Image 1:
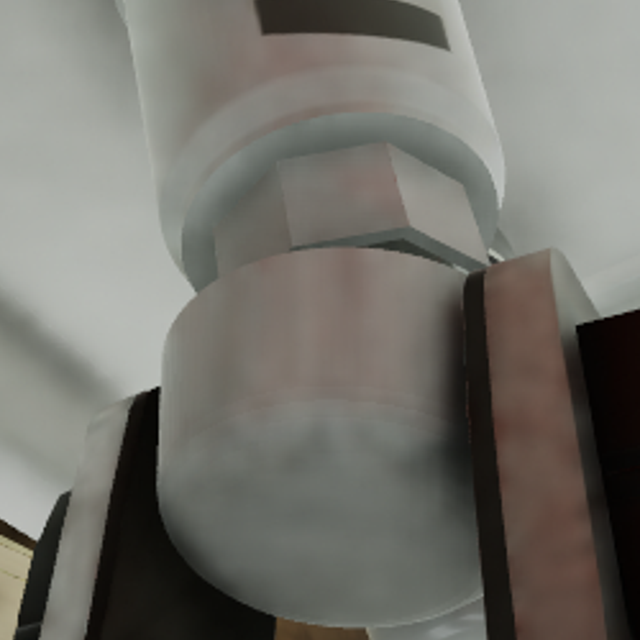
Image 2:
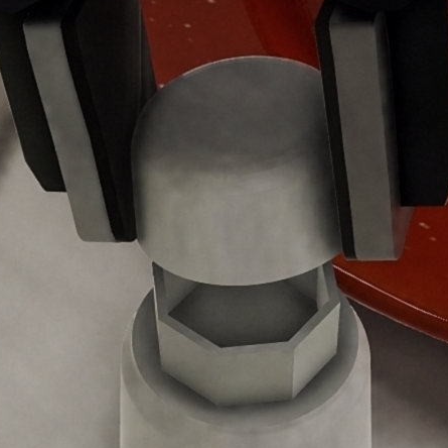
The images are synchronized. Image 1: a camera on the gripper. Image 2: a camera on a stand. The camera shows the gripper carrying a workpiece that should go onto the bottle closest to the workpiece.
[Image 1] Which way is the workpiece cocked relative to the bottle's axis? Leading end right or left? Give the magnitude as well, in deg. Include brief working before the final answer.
Leading end at [350, 385]
10 mm back along its center line: [346, 484]
If it were straight, that would be at [371, 486]
The difference has a component of 24.5 px left
At about 12.78 px/mm, that's 24.5 / 12.78 = 1.9 mm
Its rear end leans asin(1.9 / 10) = 11° that way, so its leading end points right
Final answer: Right, 11°
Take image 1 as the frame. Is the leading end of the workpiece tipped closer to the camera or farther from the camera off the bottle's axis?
Farther
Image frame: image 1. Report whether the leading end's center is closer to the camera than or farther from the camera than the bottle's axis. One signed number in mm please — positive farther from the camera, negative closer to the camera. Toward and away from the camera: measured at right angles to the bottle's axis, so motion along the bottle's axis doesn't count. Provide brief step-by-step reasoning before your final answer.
Image 1: leading end at [350, 385], bottle at [361, 327]
Image 2: leading end at [252, 206], bottle at [244, 281]
Let g be the gap along the axis, d the offset away from image 1's camera, and s the offset to the right in image 1
s ≈ -2.0 mm
In image 1 it looks 4.6 mm out along the axis: 0.77 g + 0.64 d + 0.01 s = 4.6
In image 2 it looks 10.1 mm out along the axis: 0.64 g - 0.63 d - 0.44 s = 10.1
Solving: g = 9.8 mm, d = -4.6 mm
Final answer: -4.6
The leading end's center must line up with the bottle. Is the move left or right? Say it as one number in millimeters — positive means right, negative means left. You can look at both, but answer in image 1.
+2.0
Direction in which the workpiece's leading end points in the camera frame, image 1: [0.08, -0.71, 0.70]
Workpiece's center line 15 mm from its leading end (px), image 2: [238, 114]
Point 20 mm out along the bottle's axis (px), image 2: [244, 180]
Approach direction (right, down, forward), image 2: [0.09, 0.61, 0.79]
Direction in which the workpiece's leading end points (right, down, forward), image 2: [0.19, 0.73, 0.66]
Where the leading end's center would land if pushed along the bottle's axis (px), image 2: [252, 254]
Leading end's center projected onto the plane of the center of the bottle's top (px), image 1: [332, 300]
